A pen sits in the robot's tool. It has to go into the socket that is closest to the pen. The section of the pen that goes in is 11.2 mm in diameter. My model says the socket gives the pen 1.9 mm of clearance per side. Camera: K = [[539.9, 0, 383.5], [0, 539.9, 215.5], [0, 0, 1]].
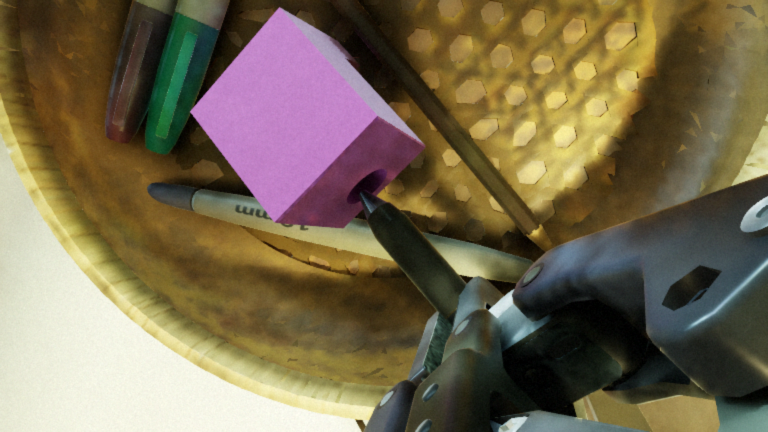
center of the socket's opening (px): [367, 186]
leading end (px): [361, 192]
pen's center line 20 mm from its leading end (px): [404, 242]
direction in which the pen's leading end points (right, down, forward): [-0.62, -0.73, 0.29]
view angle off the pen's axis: 70°
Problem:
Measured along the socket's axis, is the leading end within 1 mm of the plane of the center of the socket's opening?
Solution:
yes
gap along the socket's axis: 0 mm
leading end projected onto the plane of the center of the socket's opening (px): [360, 191]
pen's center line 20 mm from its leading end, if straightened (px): [404, 243]
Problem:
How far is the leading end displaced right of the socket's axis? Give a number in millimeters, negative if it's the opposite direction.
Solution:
-2
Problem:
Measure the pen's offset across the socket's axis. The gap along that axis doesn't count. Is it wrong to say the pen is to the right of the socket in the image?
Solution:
Yes
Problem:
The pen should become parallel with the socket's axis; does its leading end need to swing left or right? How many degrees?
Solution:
0°
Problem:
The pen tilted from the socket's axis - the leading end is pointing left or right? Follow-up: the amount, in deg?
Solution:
0°
